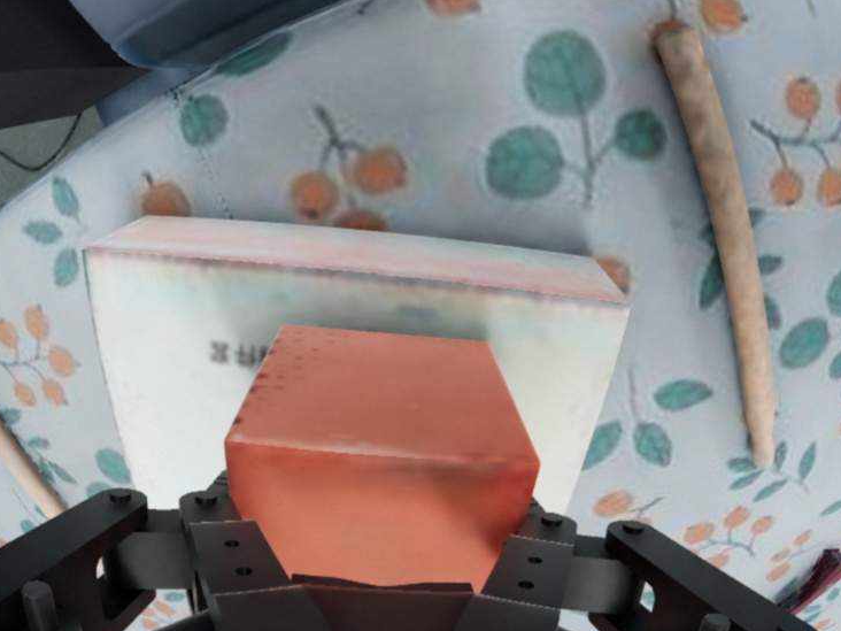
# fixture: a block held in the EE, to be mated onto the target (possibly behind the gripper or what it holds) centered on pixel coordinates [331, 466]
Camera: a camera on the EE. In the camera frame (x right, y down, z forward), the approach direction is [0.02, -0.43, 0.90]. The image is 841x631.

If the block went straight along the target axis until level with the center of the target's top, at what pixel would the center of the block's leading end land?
(380,408)
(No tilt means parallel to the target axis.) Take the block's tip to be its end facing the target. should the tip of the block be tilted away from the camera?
no
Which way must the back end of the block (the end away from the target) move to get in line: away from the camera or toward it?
Away from the camera
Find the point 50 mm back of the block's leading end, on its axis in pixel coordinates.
(375,519)
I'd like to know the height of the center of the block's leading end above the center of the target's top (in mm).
9 mm
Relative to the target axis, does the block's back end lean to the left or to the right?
right
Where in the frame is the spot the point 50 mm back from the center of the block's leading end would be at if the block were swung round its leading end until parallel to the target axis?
(358,528)
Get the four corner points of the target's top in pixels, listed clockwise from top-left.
(79,247), (634,302), (531,601), (153,550)
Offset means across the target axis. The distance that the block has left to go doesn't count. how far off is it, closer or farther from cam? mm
closer, 34 mm
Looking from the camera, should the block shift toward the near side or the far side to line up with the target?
Far side
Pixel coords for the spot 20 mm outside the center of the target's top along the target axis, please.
(321,500)
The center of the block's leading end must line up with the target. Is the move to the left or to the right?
left
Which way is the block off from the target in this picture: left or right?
right
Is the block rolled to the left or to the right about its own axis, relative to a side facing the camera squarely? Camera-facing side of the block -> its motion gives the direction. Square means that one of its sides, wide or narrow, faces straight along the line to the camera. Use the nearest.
right
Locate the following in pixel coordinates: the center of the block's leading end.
(377,422)
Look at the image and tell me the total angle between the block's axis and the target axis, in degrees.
7 deg
